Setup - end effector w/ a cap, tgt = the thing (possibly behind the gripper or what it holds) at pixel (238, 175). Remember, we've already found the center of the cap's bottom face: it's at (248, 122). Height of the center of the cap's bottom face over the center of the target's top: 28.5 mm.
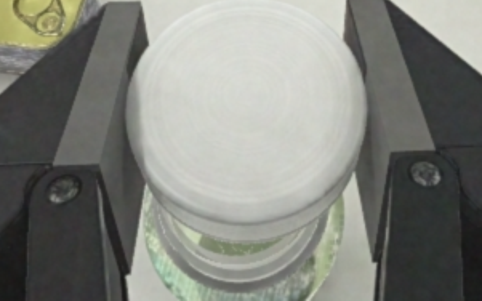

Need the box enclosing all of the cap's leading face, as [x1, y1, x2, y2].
[136, 26, 360, 243]
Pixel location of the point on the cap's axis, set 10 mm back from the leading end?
(247, 99)
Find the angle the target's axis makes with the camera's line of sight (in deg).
14
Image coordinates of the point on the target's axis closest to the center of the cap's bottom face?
(230, 134)
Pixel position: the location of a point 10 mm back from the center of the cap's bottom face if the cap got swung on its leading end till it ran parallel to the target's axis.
(247, 102)
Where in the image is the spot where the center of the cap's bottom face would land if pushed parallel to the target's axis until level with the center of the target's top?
(252, 164)
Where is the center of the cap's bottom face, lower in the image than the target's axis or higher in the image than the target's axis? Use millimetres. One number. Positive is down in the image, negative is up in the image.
-2
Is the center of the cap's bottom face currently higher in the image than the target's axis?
yes
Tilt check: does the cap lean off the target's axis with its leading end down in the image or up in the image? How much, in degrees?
3° down
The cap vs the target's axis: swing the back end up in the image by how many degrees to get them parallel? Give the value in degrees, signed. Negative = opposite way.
-3
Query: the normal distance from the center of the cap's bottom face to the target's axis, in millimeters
4
